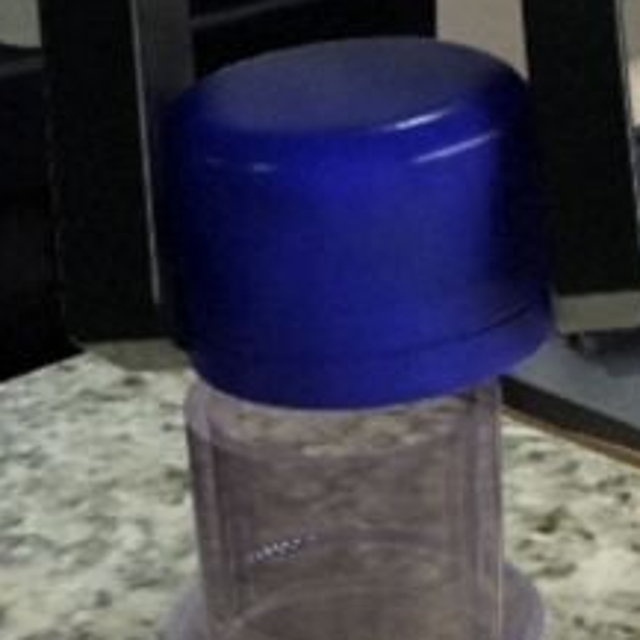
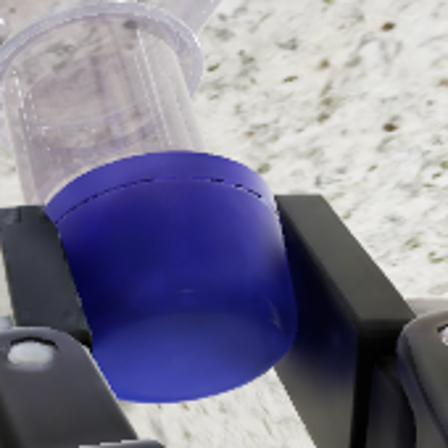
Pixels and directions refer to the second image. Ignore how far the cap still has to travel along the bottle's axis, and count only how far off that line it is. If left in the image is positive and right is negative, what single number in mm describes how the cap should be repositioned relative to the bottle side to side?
+3.3 mm
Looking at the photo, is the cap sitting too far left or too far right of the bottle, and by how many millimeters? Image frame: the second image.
Too far right, 3.3 mm
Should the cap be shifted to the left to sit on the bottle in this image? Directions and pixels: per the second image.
Yes
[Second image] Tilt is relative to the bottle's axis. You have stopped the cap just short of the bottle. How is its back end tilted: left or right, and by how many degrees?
Left, 5.2°
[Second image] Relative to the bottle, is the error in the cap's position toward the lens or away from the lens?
Toward the lens
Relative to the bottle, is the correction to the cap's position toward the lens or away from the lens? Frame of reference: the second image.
Away from the lens
